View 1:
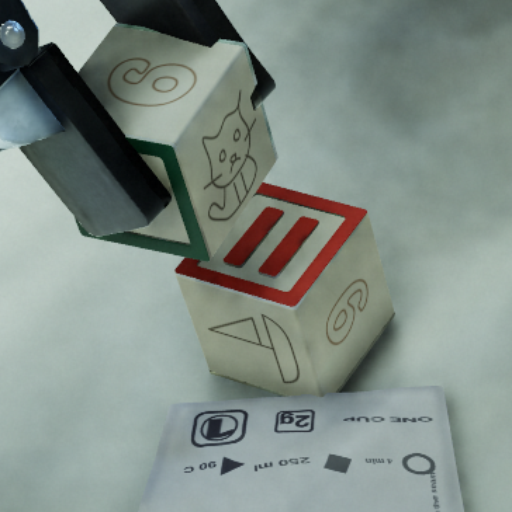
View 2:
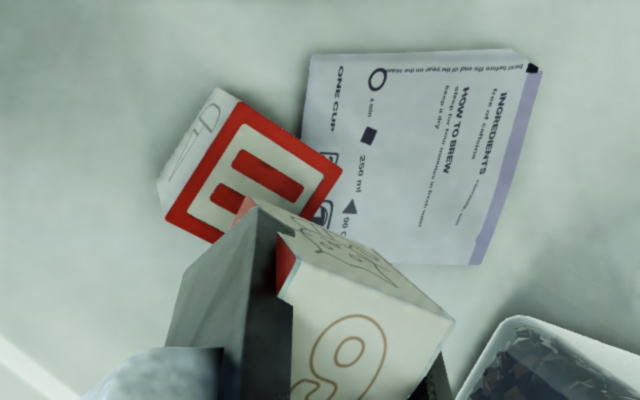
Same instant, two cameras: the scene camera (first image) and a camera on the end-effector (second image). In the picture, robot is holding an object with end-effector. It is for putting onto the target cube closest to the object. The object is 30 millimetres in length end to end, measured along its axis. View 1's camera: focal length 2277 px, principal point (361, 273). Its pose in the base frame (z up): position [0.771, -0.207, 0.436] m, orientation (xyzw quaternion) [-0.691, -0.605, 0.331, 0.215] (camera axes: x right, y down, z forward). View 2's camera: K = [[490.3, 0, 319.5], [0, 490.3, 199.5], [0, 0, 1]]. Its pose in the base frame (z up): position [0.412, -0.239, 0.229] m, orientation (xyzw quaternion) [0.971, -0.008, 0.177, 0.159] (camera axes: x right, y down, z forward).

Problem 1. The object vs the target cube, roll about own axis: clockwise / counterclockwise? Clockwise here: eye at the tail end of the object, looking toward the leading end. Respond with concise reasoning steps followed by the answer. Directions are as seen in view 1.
Across its leading end, its midline runs from (117, 185) to (245, 210)
Matched to the target cube, that would run from (120, 180) to (242, 215)
So it's rolled about 6° counterclockwise
Final answer: Counterclockwise
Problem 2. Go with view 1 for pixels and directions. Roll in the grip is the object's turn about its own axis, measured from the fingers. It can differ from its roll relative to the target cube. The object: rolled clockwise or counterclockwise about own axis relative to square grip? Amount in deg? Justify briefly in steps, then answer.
Across its leading end, its midline runs from (117, 185) to (245, 210)
Square in the fingers, that would run from (123, 178) to (240, 217)
So it's rolled about 9° counterclockwise
Final answer: Counterclockwise, 9°
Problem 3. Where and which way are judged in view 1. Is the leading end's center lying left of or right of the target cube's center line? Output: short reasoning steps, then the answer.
Leading end at (180, 197), target cube at (270, 239)
Gap along the axis ≈ 15.9 mm
Pushed straight on, it lands at (200, 253)
Its miss has a component of 71.2 px left
Scale that way ≈ 4.97 px/mm
Offset = 71.2 / 4.97 = 14.3 mm
Final answer: Left
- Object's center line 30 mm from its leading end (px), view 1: (142, 82)
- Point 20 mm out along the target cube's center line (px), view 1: (247, 167)
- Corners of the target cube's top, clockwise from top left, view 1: (248, 176), (369, 208), (294, 307), (171, 271)
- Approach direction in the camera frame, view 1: [0.20, 0.70, 0.69]
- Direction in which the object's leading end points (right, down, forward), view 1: [0.18, 0.70, 0.69]
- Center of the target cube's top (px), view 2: (258, 194)
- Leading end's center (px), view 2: (279, 287)
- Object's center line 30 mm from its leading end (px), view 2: (336, 380)
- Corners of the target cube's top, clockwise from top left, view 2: (239, 98), (345, 169), (275, 276), (162, 220)
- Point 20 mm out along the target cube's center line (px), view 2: (284, 226)
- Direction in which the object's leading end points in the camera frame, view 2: [-0.35, -0.29, 0.89]
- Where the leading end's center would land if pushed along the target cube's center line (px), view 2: (260, 254)
